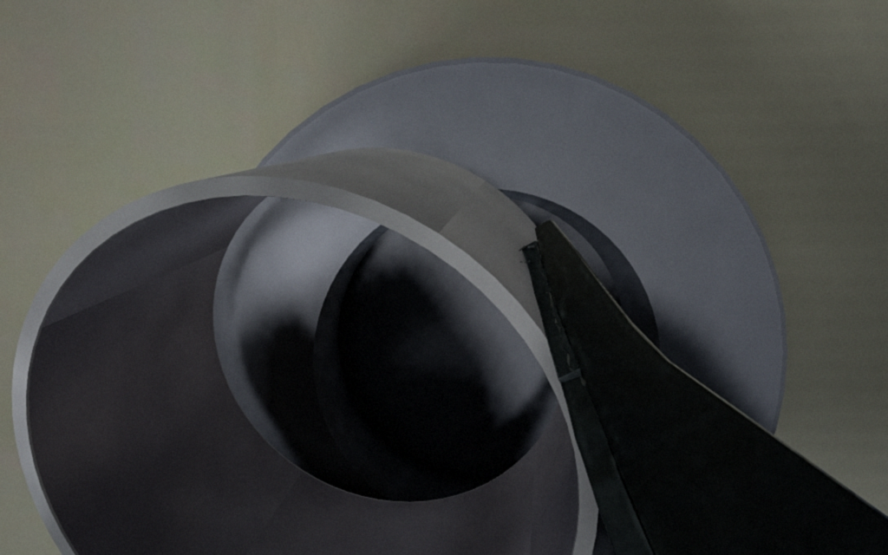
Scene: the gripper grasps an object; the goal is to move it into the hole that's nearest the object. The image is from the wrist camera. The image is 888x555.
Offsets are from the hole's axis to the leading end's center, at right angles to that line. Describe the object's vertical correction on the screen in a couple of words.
Move it down
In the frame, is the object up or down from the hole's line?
It's up from the line in the frame.
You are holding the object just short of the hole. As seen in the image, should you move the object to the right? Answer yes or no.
Yes
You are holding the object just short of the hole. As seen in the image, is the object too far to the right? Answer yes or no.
No
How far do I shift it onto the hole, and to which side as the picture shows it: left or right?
22 mm to the right
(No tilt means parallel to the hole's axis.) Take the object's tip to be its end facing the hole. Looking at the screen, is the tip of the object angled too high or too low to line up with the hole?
Too high
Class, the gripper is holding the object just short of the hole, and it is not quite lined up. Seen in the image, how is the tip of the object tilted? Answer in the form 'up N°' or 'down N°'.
up 11°
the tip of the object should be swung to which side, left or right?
left
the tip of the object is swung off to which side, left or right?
right
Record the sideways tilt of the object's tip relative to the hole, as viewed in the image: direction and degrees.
Right, 9°
